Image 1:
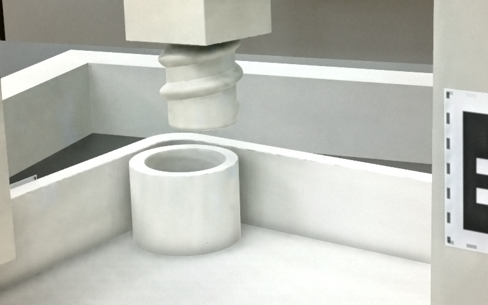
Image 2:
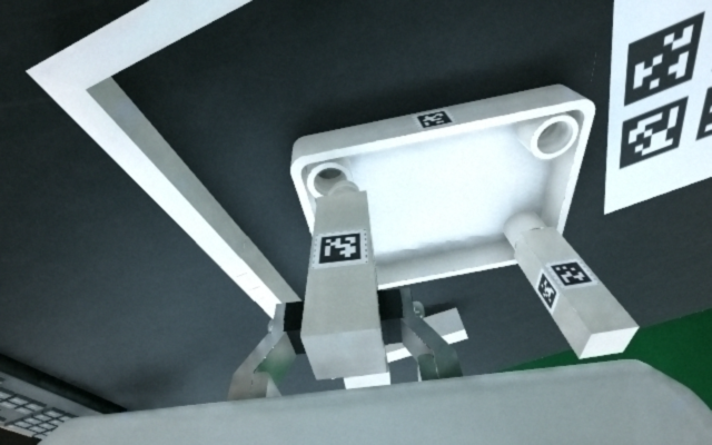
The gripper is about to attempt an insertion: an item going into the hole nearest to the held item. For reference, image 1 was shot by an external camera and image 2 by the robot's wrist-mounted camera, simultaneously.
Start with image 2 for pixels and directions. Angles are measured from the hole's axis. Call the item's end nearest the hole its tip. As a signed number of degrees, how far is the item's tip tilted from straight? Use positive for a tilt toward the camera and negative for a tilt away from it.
-3°
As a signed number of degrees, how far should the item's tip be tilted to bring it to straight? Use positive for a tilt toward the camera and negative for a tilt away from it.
+3°
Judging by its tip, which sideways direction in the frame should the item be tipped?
Left
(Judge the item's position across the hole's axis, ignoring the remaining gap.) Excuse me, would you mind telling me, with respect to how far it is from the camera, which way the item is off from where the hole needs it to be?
Too far from the camera
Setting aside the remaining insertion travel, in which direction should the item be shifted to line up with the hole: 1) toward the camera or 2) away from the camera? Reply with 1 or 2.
1
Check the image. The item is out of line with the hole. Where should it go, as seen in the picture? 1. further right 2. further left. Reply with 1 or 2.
2
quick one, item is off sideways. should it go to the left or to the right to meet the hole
to the left
